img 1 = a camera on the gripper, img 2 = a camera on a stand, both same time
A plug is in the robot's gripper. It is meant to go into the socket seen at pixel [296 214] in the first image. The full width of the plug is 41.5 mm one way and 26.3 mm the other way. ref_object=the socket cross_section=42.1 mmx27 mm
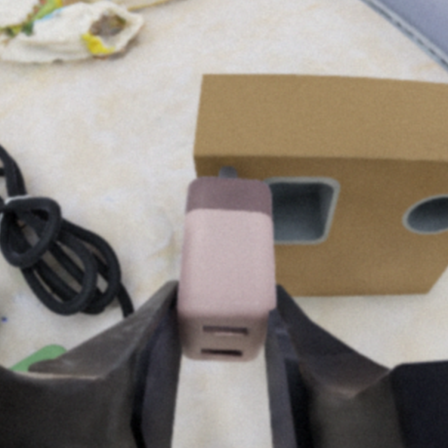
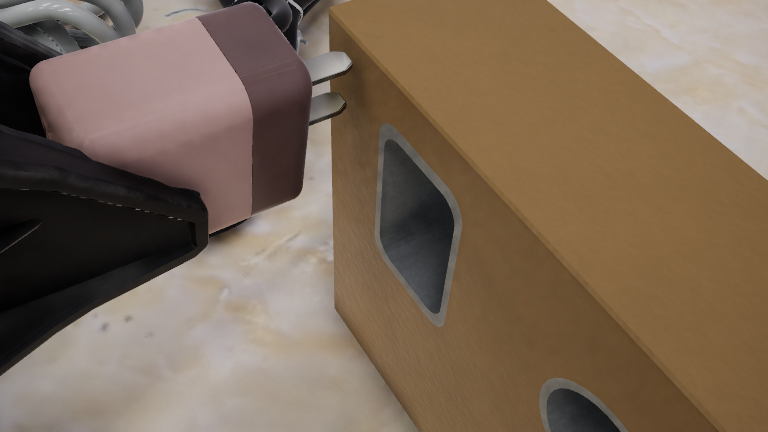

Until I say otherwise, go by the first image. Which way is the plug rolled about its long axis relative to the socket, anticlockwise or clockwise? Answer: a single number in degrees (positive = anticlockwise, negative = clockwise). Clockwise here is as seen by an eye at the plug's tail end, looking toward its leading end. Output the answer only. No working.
-7
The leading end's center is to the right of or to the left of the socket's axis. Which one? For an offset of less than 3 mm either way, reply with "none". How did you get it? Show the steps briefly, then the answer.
Leading end at [226, 179], socket at [296, 214]
Gap along the axis ≈ 1.9 mm
Pushed straight in, it lands at [227, 175]
Its miss has a component of 68.5 px to the left
Scale that way ≈ 2.59 px/mm
Offset = 68.5 / 2.59 = 26.4 mm
So: left
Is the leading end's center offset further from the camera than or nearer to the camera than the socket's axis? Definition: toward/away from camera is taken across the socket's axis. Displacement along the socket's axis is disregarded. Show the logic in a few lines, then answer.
The first image: leading end at [226, 179], socket at [296, 214]
The second image: leading end at [345, 80], socket at [412, 230]
Let g be the gap along the axis, d the offset away from the first image's camera, and s the offset to the right in the first image
s ≈ -26.5 mm
In the first image it looks -14.1 mm out along the axis: 0.83 g + 0.55 d + 0.05 s = -14.1
In the second image it looks -36.5 mm across the axis (down is positive): 0.55 d + 0.84 s = -36.5
Solving: g = 1.8 mm, d = -25.9 mm
So: nearer
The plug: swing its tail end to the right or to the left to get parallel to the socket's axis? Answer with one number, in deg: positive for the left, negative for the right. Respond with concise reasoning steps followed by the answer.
Leading end at [226, 179]
50 mm back along its center line: [223, 305]
If it were straight, that would be at [221, 308]
The difference has a component of 3.1 px to the right
At about 3.27 px/mm, that's 3.1 / 3.27 = 0.9 mm
Its tail end leans asin(0.9 / 50) = 1° that way, so its leading end points to the left
So: +1
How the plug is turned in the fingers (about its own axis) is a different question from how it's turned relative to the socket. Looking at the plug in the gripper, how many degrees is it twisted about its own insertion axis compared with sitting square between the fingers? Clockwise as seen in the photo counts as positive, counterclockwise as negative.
5°
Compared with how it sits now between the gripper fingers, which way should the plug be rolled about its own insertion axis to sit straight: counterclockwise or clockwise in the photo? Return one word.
counterclockwise
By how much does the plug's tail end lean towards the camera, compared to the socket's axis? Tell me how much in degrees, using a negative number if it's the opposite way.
+3
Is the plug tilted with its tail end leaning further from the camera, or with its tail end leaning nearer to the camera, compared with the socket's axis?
nearer
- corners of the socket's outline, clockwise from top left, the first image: [264, 182], [335, 183], [322, 240], [262, 240]
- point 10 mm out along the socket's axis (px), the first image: [297, 235]
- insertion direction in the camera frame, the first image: [0.00, -0.85, 0.53]
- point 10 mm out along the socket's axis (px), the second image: [376, 248]
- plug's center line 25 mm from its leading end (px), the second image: [243, 116]
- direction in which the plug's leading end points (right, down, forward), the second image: [0.83, -0.37, 0.41]
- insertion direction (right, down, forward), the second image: [0.85, -0.39, 0.36]
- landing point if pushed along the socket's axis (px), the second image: [353, 77]
